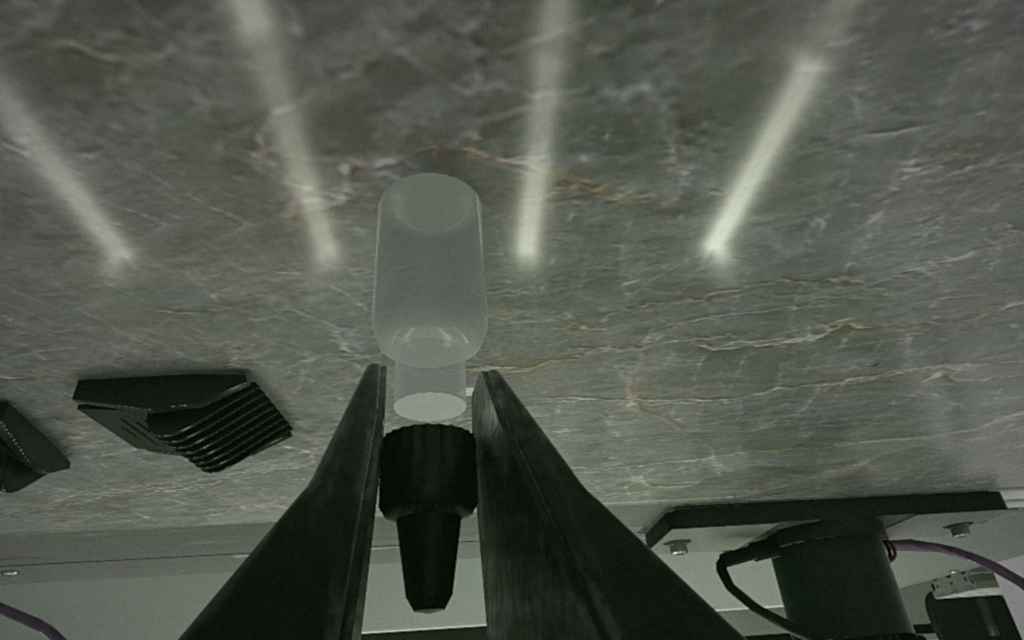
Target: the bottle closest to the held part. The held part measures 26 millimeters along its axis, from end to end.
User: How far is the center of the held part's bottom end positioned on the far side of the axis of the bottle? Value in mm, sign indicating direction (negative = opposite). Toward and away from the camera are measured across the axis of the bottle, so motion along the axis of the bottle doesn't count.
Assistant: 3.2

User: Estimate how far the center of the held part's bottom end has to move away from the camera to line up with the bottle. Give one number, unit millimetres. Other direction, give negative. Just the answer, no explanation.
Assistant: -3.2

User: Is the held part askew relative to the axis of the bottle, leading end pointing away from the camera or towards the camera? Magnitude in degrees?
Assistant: 1.3 degrees towards

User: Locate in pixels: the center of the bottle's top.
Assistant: (430, 407)

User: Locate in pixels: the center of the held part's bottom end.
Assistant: (428, 439)

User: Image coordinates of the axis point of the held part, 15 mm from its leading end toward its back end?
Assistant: (429, 534)

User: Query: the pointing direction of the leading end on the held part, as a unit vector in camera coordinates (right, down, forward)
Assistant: [-0.07, -0.87, 0.49]

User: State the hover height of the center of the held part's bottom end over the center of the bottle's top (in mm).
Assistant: 4.3

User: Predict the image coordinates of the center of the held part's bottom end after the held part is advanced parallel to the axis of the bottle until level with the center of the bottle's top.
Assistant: (428, 415)

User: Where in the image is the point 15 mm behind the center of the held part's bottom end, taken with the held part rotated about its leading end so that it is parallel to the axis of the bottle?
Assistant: (428, 534)
